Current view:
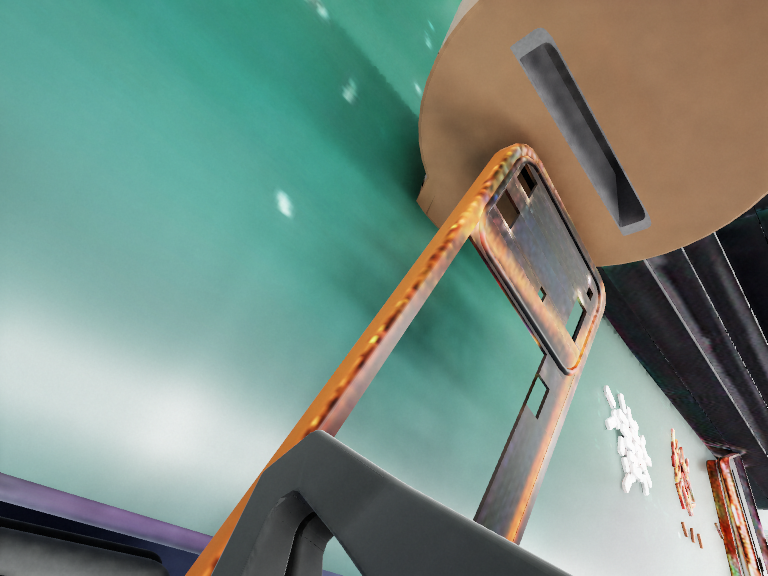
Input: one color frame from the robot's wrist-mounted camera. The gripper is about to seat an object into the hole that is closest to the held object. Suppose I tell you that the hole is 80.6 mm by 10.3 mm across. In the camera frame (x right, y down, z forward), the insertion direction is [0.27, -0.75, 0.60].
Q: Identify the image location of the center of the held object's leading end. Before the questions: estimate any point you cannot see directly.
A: (562, 221)
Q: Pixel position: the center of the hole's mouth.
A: (590, 146)
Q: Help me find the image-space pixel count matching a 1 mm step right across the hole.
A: 3.1
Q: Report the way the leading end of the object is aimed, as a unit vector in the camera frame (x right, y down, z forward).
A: [0.52, -0.68, 0.52]
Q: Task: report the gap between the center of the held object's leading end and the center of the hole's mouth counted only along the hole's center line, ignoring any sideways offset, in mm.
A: 10
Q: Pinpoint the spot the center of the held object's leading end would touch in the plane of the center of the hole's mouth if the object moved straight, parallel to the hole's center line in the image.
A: (563, 204)
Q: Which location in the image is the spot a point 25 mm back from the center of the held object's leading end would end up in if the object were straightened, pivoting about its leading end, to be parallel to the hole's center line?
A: (561, 268)
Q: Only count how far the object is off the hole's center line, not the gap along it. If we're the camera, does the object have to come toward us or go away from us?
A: toward us
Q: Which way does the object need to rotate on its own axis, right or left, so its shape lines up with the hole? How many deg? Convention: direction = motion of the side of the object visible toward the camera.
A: 1.1 degrees left
